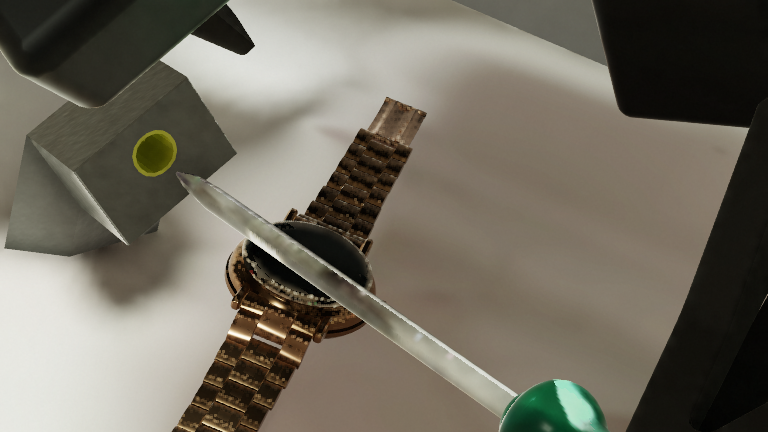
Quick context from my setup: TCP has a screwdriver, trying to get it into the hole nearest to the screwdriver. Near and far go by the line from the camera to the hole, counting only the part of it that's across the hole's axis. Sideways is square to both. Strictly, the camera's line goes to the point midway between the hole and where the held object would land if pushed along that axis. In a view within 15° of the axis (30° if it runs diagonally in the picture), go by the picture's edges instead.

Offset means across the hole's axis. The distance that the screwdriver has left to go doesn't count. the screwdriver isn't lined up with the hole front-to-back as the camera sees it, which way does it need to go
back, away from the camera

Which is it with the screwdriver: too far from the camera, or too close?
Too close to the camera, 2.2 mm.

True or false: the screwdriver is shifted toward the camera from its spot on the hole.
True

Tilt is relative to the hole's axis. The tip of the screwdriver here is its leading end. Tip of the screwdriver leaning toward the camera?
Yes
